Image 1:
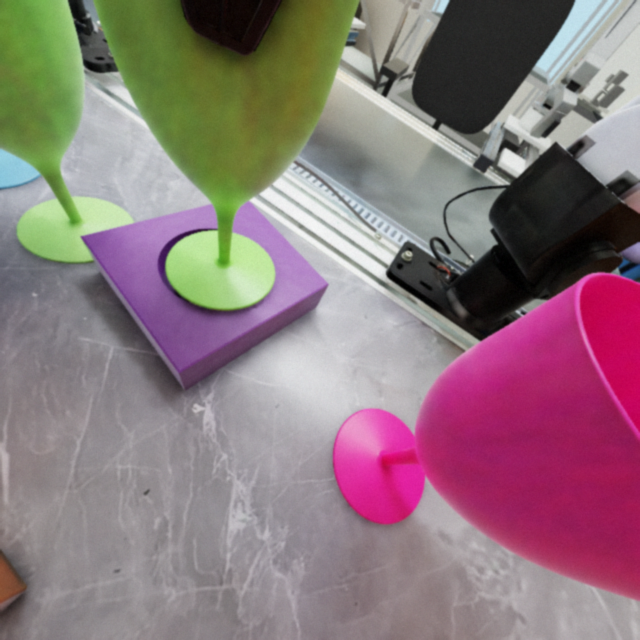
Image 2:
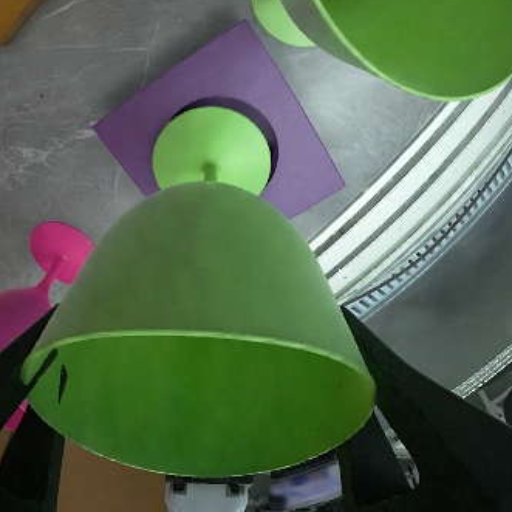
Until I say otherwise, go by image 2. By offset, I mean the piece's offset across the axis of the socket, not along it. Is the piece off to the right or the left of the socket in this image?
The left
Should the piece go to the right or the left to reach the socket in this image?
The right
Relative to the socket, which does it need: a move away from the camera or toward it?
toward
